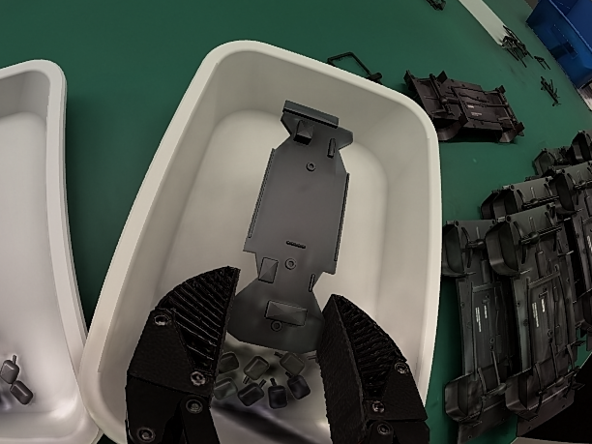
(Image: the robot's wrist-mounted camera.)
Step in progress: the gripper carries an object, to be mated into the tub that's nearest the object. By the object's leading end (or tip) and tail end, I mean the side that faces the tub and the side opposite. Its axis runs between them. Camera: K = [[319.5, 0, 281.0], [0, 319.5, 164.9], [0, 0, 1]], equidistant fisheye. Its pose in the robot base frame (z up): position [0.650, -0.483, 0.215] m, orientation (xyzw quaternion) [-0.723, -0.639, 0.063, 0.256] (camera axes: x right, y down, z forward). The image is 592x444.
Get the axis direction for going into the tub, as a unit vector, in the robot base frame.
[0.00, 0.00, -1.00]

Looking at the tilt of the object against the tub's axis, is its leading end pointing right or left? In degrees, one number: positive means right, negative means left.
0

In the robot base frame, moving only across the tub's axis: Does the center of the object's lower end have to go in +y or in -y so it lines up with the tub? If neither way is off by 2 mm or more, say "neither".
+y

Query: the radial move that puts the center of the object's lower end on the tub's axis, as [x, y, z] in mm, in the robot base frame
[8.3, 5.7, 0.0]

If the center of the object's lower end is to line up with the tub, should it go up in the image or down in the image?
down

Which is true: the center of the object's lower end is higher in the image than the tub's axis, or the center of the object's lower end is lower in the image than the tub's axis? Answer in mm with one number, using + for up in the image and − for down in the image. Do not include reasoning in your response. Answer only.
7.2

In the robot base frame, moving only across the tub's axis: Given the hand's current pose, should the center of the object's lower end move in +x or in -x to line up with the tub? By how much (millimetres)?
8.3 mm +x

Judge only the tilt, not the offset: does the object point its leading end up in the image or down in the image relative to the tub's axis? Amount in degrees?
0°
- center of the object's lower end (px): (298,217)
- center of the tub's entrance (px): (307,235)
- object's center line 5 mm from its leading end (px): (301,214)
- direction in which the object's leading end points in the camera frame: [-0.23, 0.44, 0.87]
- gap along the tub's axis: 8.9 mm
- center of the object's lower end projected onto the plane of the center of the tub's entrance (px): (294,222)
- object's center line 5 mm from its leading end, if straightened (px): (301,213)
